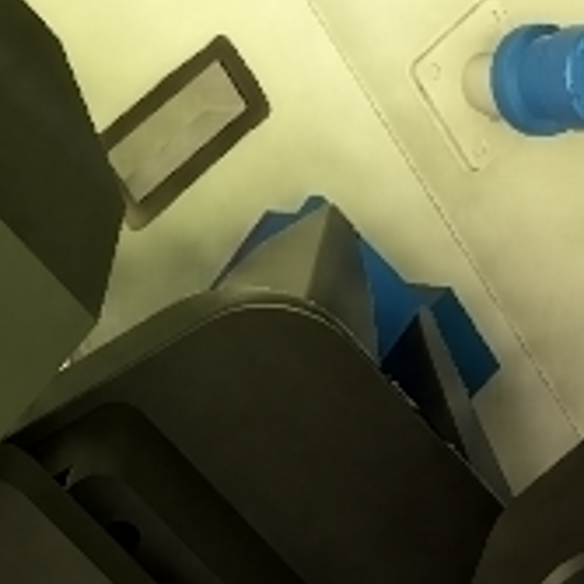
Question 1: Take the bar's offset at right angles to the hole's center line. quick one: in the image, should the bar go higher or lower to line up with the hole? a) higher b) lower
a

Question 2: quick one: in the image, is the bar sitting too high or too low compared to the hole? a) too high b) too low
b

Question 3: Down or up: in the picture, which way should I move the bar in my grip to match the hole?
up

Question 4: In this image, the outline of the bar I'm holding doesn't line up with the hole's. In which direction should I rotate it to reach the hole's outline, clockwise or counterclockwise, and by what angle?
Clockwise, 12°.

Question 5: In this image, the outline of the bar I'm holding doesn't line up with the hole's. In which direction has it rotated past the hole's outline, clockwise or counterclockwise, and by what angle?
Counterclockwise, 12°.

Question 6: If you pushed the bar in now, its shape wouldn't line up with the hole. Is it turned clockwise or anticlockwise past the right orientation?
It's turned anticlockwise past it.
